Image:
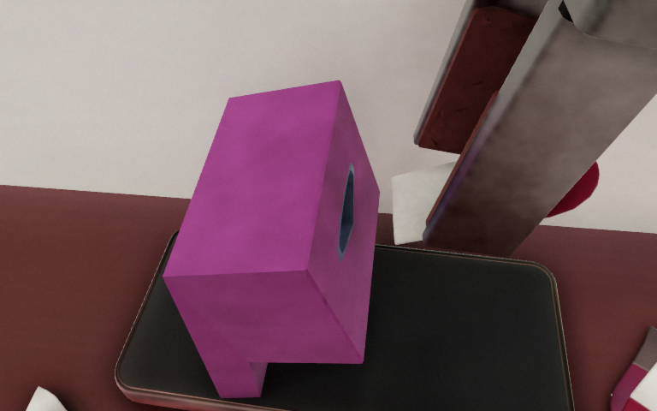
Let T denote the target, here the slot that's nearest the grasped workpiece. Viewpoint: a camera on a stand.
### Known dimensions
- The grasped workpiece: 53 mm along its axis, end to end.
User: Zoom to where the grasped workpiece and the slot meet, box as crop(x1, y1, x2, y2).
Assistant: crop(247, 1, 657, 411)
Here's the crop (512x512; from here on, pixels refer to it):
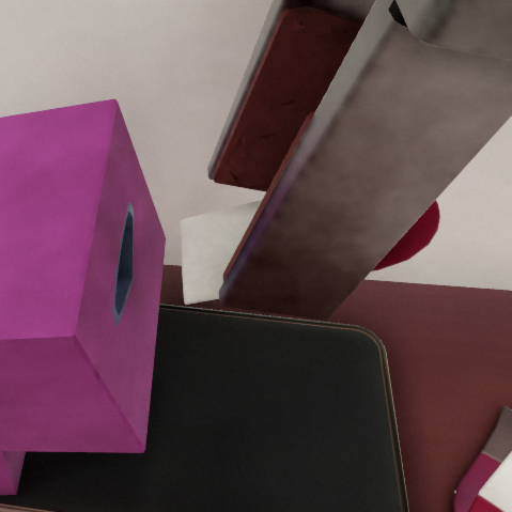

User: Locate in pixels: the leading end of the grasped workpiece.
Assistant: [183, 262]

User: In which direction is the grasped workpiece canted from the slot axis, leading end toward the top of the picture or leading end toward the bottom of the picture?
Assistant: Down

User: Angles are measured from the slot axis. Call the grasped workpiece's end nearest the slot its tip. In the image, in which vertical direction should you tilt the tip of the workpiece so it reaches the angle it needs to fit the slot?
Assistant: Up

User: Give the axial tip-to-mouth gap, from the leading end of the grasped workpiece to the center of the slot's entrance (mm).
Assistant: 13 mm

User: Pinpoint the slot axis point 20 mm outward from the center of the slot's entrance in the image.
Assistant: [212, 258]

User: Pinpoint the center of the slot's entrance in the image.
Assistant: [126, 264]

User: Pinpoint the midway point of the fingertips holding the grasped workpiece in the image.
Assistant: [264, 235]

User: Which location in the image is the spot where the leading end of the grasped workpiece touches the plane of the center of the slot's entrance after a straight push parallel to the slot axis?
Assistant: [126, 266]

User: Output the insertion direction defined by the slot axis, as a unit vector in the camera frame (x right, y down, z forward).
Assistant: [-0.95, 0.08, 0.31]

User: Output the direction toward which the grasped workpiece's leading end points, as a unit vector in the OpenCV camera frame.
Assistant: [-0.93, 0.20, 0.31]
